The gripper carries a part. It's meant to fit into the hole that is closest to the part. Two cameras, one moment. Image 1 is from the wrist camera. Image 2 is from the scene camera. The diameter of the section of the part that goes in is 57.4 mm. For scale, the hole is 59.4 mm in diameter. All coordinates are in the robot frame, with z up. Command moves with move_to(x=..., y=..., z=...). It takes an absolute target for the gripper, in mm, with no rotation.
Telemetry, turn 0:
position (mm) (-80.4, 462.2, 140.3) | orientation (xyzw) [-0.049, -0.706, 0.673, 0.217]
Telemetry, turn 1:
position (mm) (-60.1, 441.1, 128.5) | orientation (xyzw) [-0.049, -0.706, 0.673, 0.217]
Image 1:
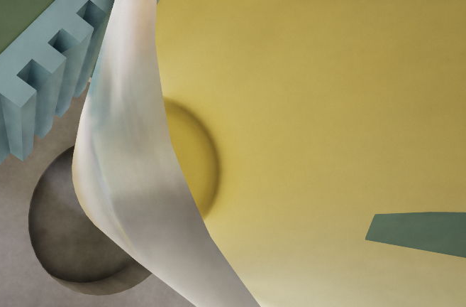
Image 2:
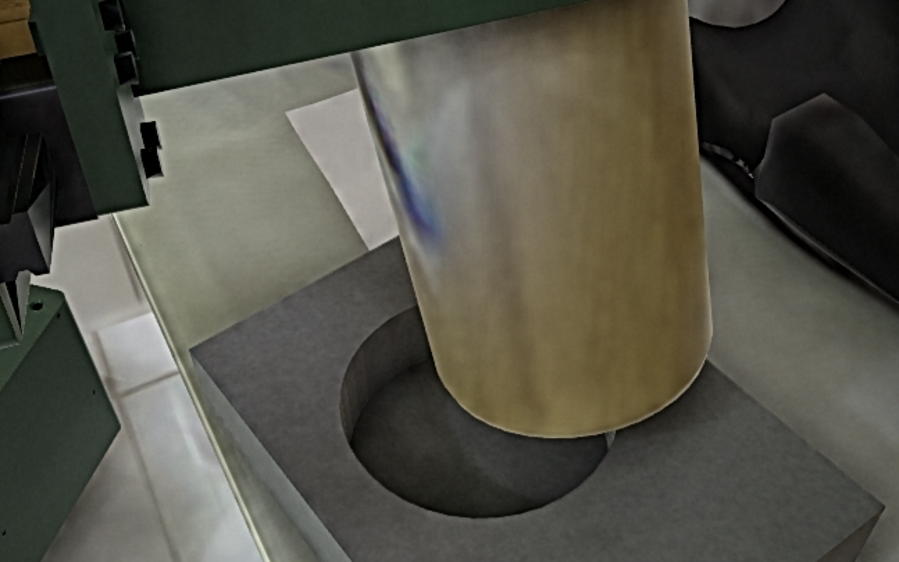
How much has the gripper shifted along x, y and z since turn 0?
(20.3, -21.1, -11.8)
